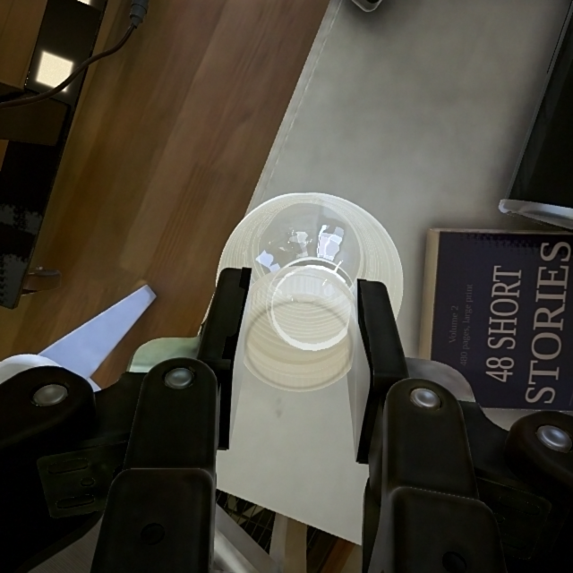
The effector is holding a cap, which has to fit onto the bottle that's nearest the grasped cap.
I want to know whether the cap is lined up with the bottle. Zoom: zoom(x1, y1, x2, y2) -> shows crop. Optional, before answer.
zoom(200, 240, 400, 440)
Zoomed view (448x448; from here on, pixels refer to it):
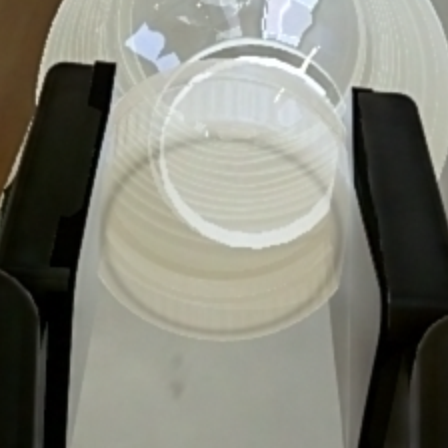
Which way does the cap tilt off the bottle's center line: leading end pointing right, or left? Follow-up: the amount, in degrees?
1° right
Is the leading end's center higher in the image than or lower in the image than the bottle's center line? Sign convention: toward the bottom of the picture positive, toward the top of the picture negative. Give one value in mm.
-0.5
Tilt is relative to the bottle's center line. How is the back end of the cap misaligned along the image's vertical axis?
Tilted down
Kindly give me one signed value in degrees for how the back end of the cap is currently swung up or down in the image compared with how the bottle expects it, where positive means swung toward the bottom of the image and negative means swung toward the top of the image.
+22°
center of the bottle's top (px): [253, 156]
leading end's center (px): [222, 175]
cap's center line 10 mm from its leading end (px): [221, 231]
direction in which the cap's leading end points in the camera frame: [0.03, -0.50, 0.87]
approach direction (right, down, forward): [0.02, -0.15, 0.99]
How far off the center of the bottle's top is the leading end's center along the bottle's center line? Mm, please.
Can't tell exactly from nearly end-on: roughly 8 to 23 mm. A look from the side would help.
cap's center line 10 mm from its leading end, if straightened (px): [223, 196]
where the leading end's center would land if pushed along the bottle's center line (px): [222, 152]
